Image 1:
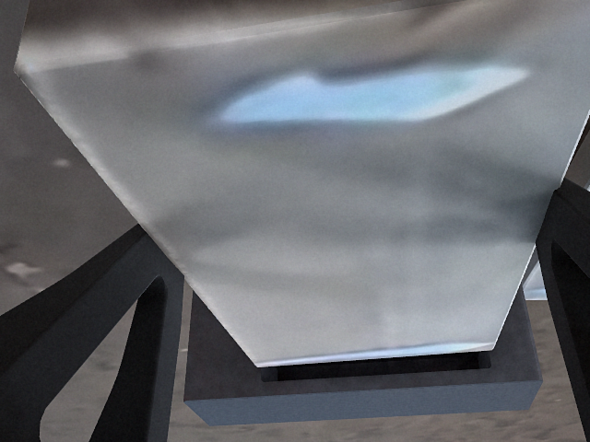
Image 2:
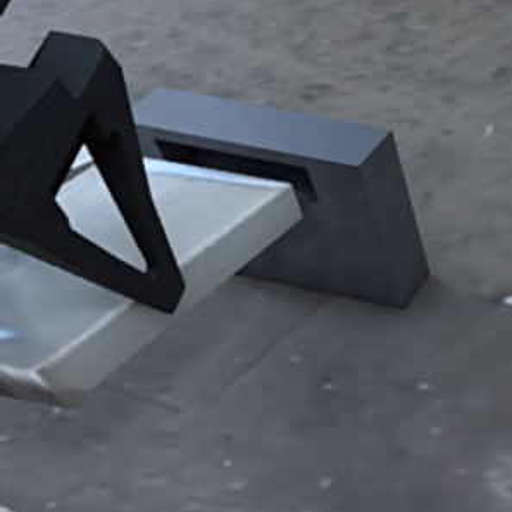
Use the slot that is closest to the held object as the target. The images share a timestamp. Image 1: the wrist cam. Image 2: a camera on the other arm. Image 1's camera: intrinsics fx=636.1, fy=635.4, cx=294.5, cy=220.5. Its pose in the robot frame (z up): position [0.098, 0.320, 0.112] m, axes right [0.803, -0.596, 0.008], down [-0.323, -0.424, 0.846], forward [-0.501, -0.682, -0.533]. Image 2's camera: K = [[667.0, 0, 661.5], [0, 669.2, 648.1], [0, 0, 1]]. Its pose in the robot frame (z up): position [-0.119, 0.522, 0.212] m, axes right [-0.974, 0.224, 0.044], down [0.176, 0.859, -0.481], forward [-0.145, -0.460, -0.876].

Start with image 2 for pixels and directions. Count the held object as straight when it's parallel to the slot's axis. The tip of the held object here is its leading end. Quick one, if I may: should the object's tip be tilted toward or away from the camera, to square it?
Toward
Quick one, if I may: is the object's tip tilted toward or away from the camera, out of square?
Away
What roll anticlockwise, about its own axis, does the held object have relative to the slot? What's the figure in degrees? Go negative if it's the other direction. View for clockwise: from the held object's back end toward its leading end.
0
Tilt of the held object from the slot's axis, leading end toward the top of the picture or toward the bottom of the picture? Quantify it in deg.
down, 4°
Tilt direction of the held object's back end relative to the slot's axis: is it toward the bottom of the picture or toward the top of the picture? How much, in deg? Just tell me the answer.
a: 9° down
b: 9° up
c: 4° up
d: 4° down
c
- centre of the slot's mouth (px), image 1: (372, 353)
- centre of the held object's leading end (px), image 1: (369, 338)
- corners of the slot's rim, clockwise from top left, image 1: (261, 340), (484, 324), (491, 368), (261, 382)
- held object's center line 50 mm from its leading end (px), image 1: (356, 284)
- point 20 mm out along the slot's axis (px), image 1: (368, 332)
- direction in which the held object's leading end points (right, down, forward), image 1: [0.17, 0.45, 0.88]
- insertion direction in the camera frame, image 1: [0.16, 0.52, 0.84]
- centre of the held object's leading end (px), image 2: (222, 186)
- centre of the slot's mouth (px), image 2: (237, 171)
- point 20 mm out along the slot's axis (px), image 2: (213, 192)
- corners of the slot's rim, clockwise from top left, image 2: (152, 138), (306, 167), (319, 203), (171, 174)
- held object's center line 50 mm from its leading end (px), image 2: (153, 235)
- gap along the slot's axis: 13 mm
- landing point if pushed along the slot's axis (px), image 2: (237, 172)
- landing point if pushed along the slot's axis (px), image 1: (371, 352)
